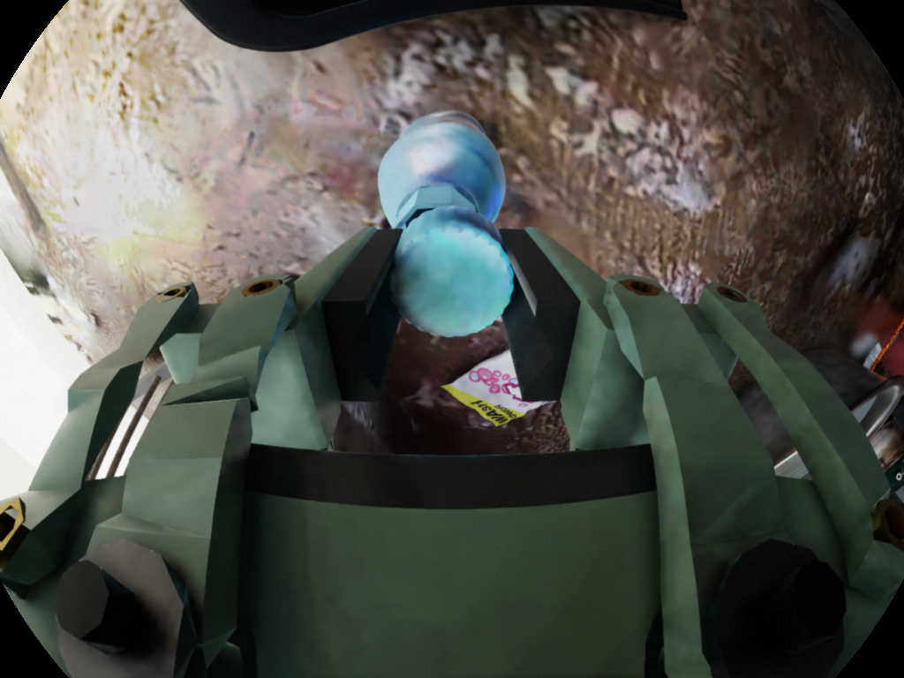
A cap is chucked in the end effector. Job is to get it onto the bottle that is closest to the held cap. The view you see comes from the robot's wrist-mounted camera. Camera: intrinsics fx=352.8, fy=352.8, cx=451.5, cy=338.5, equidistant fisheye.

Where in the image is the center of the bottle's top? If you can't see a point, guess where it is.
[436, 242]
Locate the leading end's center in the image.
[451, 257]
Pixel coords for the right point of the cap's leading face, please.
[505, 259]
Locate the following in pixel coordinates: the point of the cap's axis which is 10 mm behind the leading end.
[451, 271]
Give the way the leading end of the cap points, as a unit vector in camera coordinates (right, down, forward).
[0.00, -0.59, 0.81]
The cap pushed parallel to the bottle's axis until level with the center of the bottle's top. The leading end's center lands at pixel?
[451, 251]
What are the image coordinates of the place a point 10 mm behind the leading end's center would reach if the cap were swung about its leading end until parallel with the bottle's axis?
[451, 274]
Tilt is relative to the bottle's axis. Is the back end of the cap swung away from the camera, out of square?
No
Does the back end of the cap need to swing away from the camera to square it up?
Yes
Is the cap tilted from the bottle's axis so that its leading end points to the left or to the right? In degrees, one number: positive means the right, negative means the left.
0.4
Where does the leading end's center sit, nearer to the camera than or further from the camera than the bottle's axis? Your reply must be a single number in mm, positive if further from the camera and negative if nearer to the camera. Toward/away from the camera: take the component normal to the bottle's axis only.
3
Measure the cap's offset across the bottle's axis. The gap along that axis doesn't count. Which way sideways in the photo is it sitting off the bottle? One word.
right
